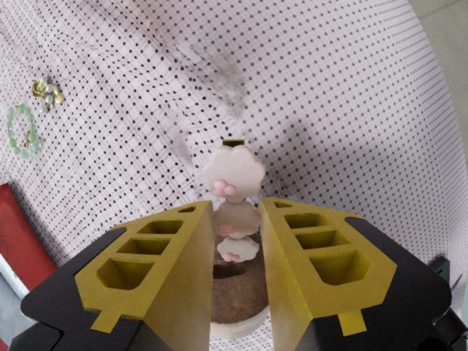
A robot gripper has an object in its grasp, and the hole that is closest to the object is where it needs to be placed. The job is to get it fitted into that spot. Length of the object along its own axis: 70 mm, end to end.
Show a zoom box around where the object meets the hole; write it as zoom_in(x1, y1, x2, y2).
zoom_in(170, 140, 310, 280)
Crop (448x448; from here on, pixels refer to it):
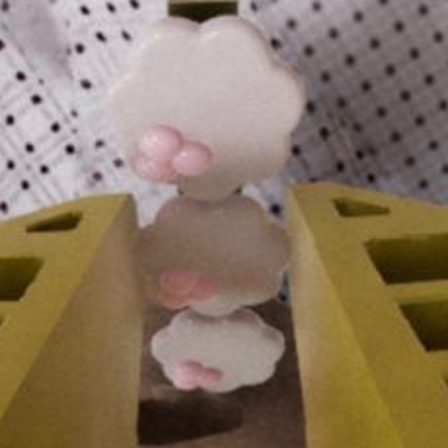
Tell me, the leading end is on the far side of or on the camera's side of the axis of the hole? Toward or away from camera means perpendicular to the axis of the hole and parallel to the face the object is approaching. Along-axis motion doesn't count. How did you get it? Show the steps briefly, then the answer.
Leading end at [220, 387], hole at [174, 415]
Gap along the axis ≈ 2.7 mm
Pushed straight in, it lands at [220, 394]
Its miss has a component of 16.0 px away from the camera
Scale that way ≈ 5.57 px/mm
Offset = 16.0 / 5.57 = 2.9 mm
Final answer: Far side
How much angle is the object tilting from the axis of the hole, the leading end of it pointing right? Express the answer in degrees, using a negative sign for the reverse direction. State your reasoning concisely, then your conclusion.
Leading end at [220, 387]
50 mm back along its center line: [209, 166]
If it were straight, that would be at [211, 165]
The difference has a component of 1.3 px left
At about 9.54 px/mm, that's 1.3 / 9.54 = 0.1 mm
Its back end leans asin(0.1 / 50) = 0° that way
Final answer: 0
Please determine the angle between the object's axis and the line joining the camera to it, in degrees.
27
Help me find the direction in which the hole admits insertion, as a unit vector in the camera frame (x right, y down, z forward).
[0.04, 0.74, 0.67]
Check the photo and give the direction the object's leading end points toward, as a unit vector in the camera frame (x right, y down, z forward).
[0.04, 0.74, 0.67]
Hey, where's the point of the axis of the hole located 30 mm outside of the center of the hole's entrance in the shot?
[157, 313]
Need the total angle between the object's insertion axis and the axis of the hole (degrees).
0
